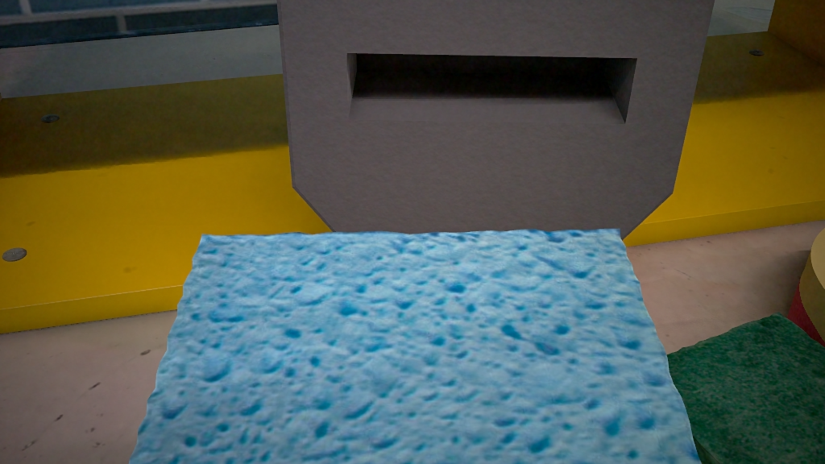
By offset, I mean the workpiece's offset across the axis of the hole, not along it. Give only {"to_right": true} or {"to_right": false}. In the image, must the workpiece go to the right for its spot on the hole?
{"to_right": true}
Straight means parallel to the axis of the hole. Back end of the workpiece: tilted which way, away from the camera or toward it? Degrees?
Away from the camera, 3°
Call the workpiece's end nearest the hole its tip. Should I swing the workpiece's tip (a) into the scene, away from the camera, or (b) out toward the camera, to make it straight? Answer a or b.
a
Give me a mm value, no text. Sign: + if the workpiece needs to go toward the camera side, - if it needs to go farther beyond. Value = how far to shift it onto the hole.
-11.3
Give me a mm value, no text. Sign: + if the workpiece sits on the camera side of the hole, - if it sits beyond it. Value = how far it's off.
11.3
